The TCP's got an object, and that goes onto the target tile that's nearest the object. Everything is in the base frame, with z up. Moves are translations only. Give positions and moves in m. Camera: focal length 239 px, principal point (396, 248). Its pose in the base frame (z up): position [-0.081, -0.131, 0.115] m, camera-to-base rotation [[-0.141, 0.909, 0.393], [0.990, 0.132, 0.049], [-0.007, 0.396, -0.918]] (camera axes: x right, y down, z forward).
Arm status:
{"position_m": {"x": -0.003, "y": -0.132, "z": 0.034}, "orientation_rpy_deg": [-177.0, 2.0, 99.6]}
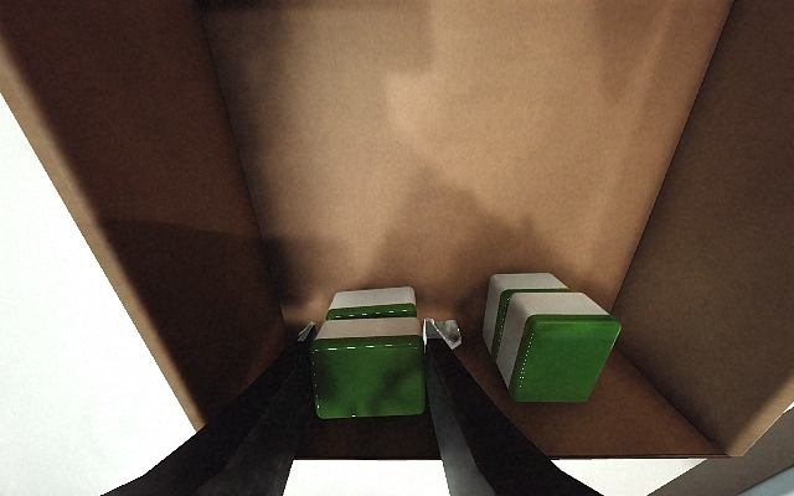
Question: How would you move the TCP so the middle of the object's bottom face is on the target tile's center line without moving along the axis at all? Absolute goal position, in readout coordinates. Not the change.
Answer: {"x": -0.003, "y": -0.132, "z": 0.034}
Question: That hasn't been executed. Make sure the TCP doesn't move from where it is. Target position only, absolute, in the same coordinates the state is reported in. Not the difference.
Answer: {"x": -0.003, "y": -0.132, "z": 0.034}
